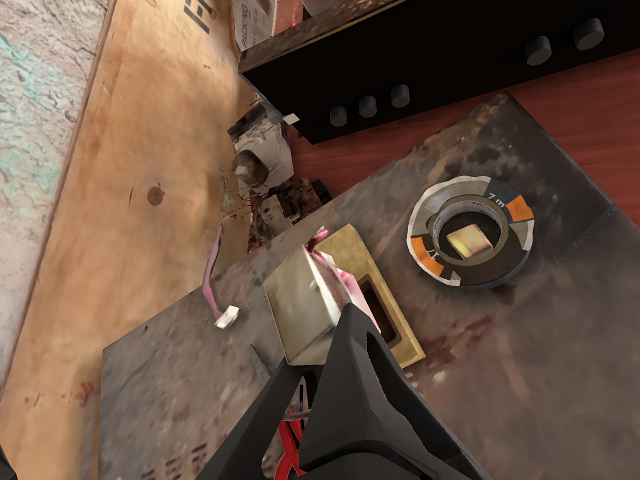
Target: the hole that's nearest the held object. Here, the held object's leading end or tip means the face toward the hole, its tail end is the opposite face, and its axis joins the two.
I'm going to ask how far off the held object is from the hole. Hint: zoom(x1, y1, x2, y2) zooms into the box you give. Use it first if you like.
zoom(270, 230, 440, 400)
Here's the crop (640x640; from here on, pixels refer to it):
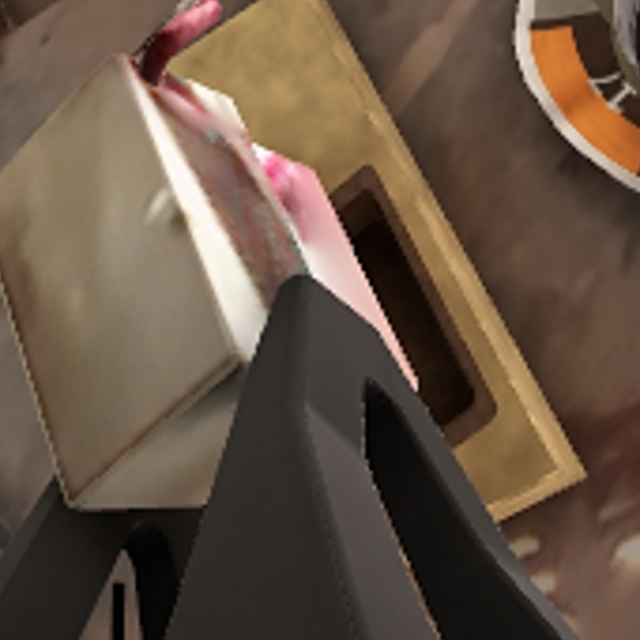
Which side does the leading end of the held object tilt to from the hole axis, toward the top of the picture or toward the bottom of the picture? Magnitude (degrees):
up, 5°
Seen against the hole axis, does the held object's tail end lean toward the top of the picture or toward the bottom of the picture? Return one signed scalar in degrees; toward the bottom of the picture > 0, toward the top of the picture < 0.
5
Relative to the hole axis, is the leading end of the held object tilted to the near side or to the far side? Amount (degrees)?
near side, 6°
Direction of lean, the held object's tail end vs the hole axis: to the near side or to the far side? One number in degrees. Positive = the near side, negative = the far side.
-6
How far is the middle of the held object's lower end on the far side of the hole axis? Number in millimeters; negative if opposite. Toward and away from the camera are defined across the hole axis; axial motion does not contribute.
0.4
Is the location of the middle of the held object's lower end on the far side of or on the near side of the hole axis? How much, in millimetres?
far side, 0.4 mm
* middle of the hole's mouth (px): (362, 332)
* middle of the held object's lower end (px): (311, 317)
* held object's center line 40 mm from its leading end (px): (133, 292)
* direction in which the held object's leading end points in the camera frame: [0.59, 0.24, 0.77]
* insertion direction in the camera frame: [0.48, 0.31, 0.82]
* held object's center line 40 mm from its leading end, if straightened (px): (172, 272)
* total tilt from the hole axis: 8°
